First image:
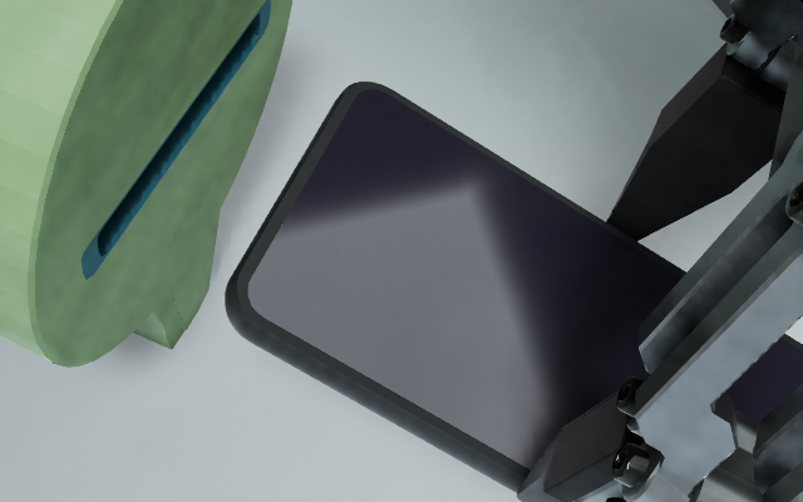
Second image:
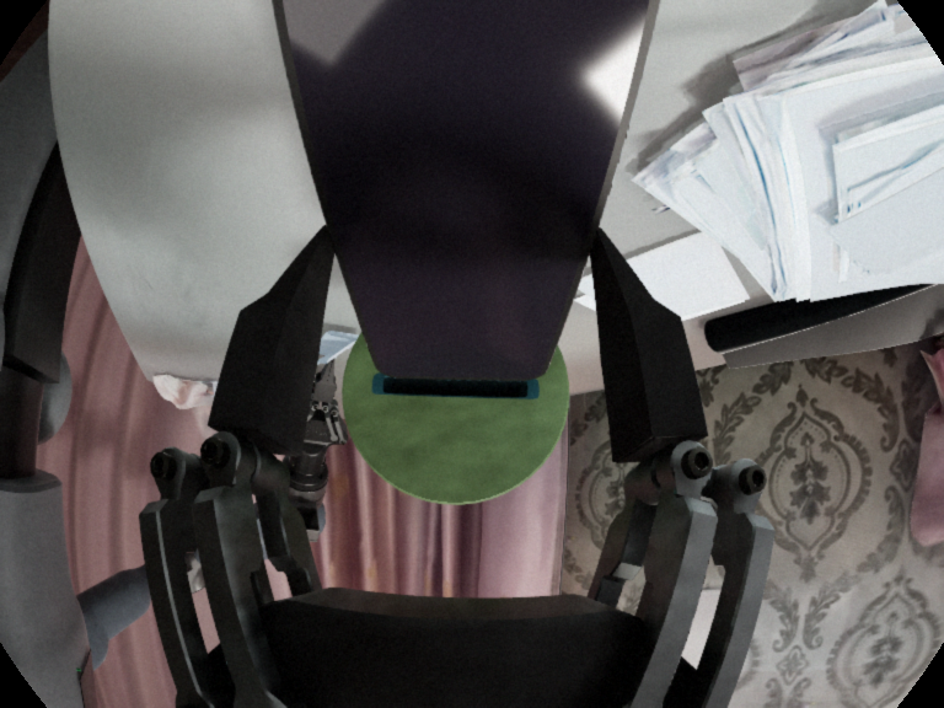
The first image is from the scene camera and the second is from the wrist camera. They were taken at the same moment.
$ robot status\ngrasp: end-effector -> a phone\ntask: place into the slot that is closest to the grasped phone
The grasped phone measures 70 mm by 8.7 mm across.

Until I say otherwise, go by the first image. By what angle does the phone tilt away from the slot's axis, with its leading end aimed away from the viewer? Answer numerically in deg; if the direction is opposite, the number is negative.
-12

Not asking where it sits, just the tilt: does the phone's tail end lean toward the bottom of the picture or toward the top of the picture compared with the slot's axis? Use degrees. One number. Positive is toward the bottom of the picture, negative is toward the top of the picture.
8

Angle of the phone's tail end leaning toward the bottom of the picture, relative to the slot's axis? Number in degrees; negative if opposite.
8

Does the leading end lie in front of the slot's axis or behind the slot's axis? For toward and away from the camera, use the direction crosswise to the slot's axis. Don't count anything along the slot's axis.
in front

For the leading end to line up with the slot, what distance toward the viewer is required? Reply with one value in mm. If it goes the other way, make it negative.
-2

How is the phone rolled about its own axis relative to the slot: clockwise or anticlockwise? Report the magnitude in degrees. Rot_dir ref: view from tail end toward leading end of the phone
0 degrees

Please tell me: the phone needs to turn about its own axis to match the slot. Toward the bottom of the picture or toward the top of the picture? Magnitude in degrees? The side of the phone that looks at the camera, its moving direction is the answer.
0 degrees
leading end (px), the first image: x=286, y=182
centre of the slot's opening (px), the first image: x=186, y=126
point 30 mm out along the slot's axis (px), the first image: x=313, y=181
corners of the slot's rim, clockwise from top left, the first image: x=260, y=9, x=259, y=38, x=100, y=262, x=96, y=236
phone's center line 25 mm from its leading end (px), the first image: x=387, y=242
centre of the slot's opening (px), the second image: x=455, y=386
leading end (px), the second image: x=461, y=372
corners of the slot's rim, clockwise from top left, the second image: x=383, y=374, x=527, y=378, x=527, y=397, x=382, y=393
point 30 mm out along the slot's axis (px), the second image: x=454, y=369
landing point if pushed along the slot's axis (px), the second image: x=461, y=386
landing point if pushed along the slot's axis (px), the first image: x=179, y=136
